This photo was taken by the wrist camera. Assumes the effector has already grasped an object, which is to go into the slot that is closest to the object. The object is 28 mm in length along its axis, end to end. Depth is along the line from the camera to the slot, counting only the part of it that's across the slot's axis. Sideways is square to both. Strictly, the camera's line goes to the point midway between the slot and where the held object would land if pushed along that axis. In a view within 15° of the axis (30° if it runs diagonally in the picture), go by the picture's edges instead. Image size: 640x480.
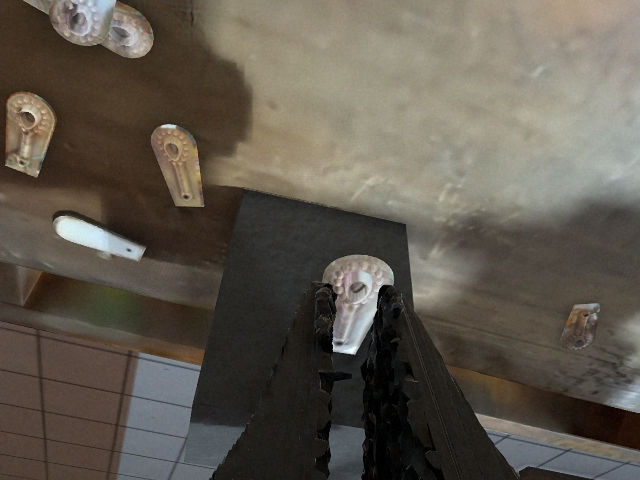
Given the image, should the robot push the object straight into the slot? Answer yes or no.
No. Swing the object's tail end 4.3° to the right, pivoting on its leading end. Shift the object 0.7 mm to the right and 2.2 mm away from the viewer. Then push it straight in.
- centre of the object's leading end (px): x=334, y=350
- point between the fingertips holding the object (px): x=351, y=308
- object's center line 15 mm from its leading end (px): x=349, y=305
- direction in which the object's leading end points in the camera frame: [-0.16, 0.68, 0.71]
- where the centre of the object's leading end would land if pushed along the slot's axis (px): x=318, y=381
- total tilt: 4.5°
